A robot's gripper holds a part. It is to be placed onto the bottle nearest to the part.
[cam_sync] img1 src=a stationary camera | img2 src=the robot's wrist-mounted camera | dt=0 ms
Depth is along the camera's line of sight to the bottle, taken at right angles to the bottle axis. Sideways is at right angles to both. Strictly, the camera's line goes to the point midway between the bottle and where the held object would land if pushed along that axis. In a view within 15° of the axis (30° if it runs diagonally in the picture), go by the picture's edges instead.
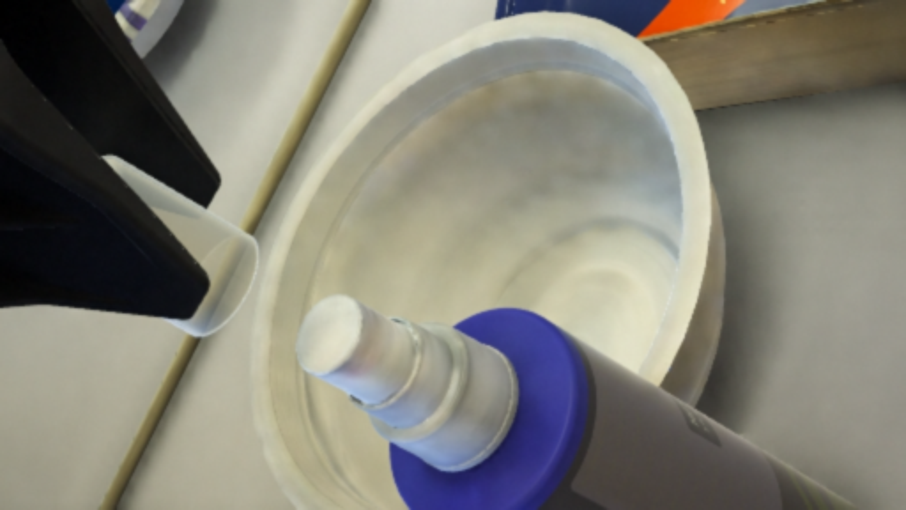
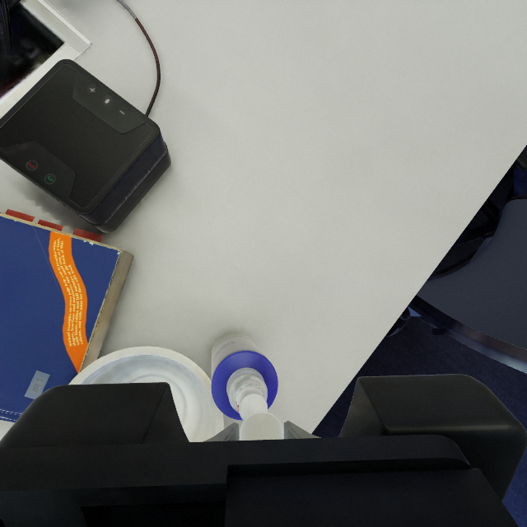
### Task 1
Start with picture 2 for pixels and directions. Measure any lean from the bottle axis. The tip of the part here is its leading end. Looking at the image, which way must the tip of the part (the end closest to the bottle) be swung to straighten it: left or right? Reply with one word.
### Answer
left
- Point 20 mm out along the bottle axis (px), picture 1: x=260, y=296
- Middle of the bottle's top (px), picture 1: x=326, y=333
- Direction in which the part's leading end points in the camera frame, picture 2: [-0.02, -0.02, 1.00]
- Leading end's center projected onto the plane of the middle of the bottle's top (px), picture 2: x=254, y=412
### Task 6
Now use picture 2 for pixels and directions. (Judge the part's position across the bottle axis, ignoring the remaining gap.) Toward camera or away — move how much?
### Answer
2.1 mm toward the camera.
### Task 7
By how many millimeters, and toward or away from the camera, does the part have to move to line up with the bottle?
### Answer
2.1 mm toward the camera.
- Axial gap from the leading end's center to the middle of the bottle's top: 28.9 mm
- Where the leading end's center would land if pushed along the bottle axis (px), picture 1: x=318, y=337
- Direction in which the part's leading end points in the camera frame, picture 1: [0.71, 0.45, 0.55]
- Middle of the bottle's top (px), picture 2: x=253, y=409
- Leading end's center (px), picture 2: x=261, y=433
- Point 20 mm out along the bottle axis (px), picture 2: x=258, y=422
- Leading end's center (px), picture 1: x=220, y=284
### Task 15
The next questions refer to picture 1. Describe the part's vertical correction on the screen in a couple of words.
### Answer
Move it up
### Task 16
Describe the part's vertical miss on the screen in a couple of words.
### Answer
Too far down
